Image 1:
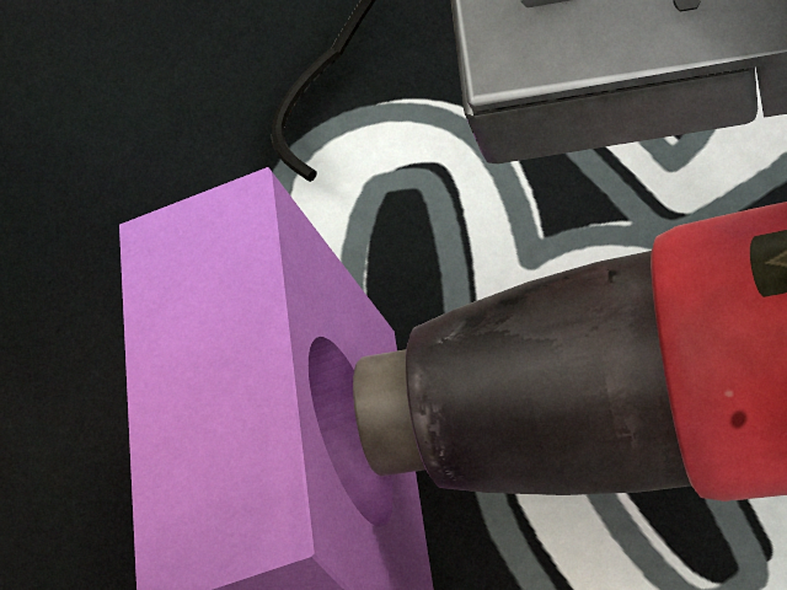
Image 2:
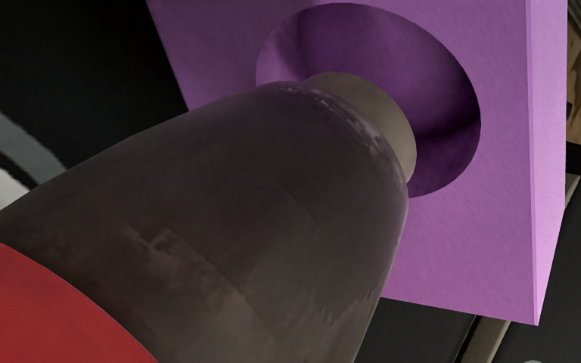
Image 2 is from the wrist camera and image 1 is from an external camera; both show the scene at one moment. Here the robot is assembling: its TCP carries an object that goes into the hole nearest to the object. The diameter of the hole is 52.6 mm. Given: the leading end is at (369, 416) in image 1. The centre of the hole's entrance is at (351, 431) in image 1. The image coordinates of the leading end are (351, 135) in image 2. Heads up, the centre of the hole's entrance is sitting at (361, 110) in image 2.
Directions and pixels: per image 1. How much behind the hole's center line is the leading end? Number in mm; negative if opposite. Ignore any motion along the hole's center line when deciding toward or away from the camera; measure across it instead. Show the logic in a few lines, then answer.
Image 1: leading end at (369, 416), hole at (351, 431)
Image 2: leading end at (351, 135), hole at (361, 110)
Let g be the gap along the axis, d the offset away from image 1's camera, and s the offset downward in image 1
s ≈ -2.0 mm
In image 1 it looks 5.7 mm out along the axis: 0.96 g + 0.29 d = 5.7
In image 2 it looks 5.8 mm out along the axis: 0.67 g + 0.7 d - 0.26 s = 5.8
Solving: g = 5.1 mm, d = 2.6 mm
Final answer: 2.6
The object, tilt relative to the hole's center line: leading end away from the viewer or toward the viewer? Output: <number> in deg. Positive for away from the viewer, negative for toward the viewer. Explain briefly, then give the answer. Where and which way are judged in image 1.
If it were straight, the object would be seen about 74° from end-on
It's seen about 76° from end-on
Its rear end leans 76 - 74 = 2° away from the viewer, so its leading end points toward the viewer
Final answer: -2
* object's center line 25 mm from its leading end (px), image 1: (461, 401)
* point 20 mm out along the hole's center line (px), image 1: (421, 406)
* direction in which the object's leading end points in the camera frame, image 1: [-0.96, 0.17, 0.21]
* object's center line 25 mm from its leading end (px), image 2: (290, 197)
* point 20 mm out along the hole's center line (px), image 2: (328, 167)
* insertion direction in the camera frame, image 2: [0.41, -0.64, 0.65]
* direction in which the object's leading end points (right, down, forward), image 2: [0.54, -0.54, 0.65]
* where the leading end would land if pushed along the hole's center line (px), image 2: (359, 121)
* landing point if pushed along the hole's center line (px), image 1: (352, 423)
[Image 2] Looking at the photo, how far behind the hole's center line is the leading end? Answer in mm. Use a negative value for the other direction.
3.2
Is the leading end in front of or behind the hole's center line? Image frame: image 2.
behind
